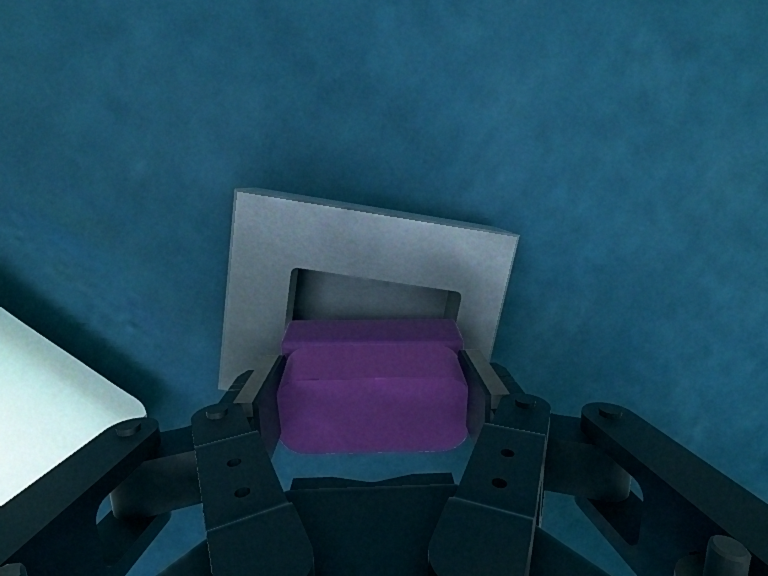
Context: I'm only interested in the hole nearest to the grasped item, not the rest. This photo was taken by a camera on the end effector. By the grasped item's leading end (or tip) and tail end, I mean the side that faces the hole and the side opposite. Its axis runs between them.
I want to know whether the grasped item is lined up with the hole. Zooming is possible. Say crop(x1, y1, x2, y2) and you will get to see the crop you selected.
crop(250, 200, 580, 530)
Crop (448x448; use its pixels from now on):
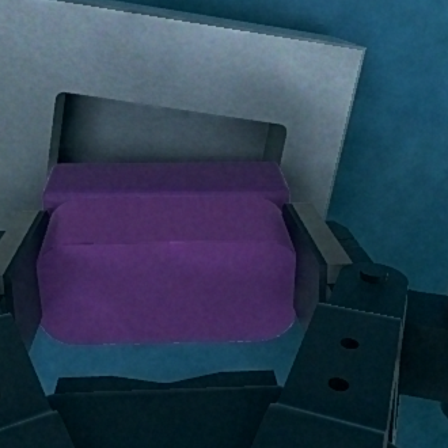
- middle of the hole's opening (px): [165, 165]
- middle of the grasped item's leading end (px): [166, 211]
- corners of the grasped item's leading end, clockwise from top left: [51, 163], [279, 160], [272, 255], [59, 259]
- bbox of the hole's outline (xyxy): [42, 90, 288, 234]
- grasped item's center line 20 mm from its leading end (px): [167, 250]
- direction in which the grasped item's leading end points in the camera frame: [-0.04, -0.37, 0.93]
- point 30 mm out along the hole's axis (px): [168, 203]
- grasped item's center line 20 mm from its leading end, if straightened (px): [168, 240]
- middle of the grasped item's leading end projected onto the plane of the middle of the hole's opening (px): [166, 206]
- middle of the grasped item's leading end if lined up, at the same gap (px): [165, 169]
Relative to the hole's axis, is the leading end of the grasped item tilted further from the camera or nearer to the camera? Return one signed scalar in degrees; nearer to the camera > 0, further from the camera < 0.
7.7
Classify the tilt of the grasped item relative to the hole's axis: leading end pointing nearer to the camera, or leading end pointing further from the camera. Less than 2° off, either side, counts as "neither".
nearer
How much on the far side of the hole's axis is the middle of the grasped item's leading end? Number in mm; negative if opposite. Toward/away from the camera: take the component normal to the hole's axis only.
13.1
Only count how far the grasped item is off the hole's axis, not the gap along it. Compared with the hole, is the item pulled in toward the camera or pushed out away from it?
Pushed out
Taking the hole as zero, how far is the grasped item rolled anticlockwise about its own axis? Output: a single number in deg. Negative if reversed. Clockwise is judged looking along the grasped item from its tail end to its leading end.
9.3
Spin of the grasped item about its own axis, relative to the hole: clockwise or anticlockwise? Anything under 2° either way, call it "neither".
anticlockwise
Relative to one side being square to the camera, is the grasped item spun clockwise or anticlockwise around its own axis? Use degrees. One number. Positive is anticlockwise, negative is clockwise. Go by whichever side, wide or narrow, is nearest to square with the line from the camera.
-1.1
